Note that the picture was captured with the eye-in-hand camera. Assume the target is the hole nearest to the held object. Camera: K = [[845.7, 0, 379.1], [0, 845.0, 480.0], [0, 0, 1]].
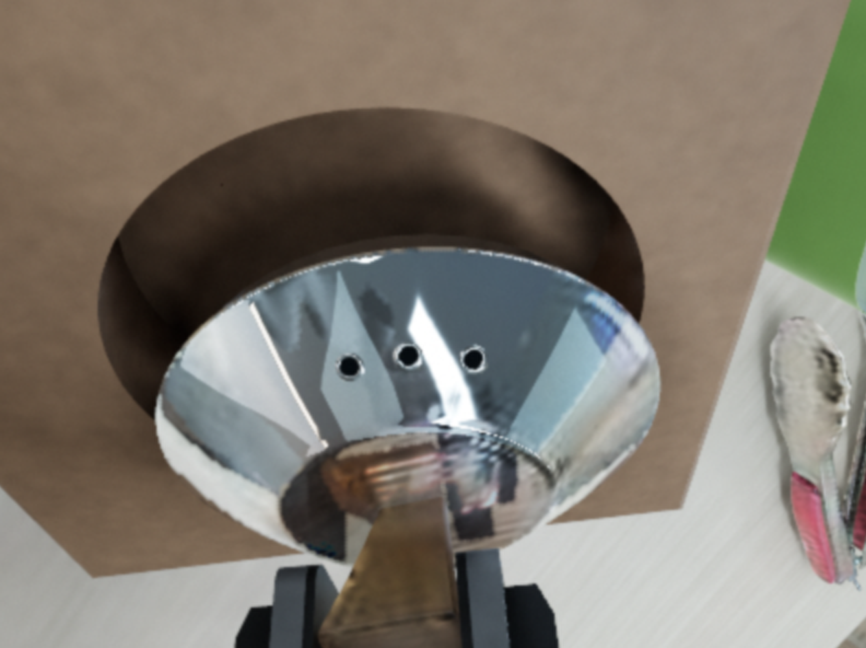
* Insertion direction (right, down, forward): [-0.06, -0.85, 0.53]
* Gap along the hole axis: 1.4 mm
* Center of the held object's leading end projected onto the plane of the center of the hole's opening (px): [404, 393]
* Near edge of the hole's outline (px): [349, 109]
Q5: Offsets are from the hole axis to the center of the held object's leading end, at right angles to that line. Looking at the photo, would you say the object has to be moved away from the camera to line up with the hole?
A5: No
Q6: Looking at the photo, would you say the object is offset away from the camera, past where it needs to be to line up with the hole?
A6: Yes
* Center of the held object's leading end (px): [405, 400]
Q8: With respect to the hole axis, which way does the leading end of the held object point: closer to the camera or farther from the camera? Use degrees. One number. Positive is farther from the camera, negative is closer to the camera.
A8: 0
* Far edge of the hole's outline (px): [388, 484]
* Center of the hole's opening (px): [374, 346]
